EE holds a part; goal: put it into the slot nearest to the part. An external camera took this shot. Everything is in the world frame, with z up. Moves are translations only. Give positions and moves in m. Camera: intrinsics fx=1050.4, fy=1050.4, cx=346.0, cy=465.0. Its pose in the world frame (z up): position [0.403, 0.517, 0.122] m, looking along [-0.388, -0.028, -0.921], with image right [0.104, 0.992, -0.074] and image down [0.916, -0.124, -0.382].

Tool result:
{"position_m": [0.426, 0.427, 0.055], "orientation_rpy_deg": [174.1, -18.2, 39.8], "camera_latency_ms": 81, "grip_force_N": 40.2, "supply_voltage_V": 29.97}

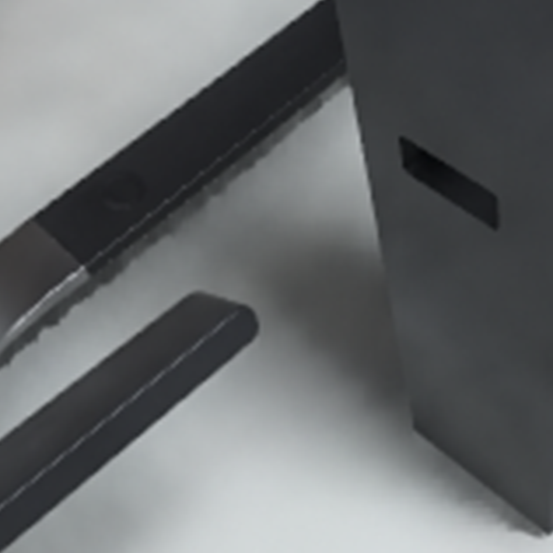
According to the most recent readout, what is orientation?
[174.1, -18.2, 39.8]

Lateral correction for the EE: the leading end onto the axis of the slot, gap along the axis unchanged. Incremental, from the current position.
[0.004, 0.003, 0.001]

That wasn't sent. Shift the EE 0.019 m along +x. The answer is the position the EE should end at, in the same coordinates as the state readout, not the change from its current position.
[0.445, 0.427, 0.055]
